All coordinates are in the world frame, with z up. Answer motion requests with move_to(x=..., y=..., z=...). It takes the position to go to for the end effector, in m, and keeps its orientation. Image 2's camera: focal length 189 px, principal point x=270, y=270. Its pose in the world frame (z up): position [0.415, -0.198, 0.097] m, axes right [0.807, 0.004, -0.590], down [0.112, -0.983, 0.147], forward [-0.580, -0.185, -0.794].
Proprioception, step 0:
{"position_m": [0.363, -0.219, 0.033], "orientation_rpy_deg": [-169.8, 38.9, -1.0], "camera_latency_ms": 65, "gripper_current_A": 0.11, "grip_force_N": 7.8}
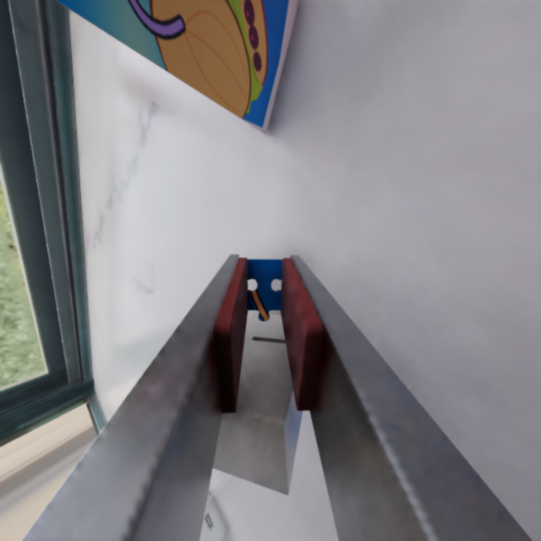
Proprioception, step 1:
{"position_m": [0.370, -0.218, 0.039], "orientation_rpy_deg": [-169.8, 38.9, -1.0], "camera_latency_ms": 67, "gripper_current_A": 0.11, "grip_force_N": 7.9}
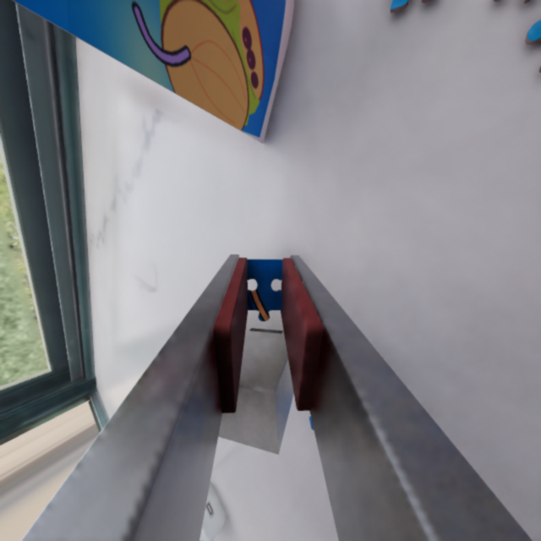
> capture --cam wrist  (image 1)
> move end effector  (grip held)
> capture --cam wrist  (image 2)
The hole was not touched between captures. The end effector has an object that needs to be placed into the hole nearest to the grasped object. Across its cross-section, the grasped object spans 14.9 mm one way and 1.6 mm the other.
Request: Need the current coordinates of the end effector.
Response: [0.370, -0.218, 0.039]
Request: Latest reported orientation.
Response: [-169.8, 38.9, -1.0]
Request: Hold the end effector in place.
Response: move_to(x=0.370, y=-0.218, z=0.039)
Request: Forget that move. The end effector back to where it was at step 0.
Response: move_to(x=0.363, y=-0.219, z=0.033)
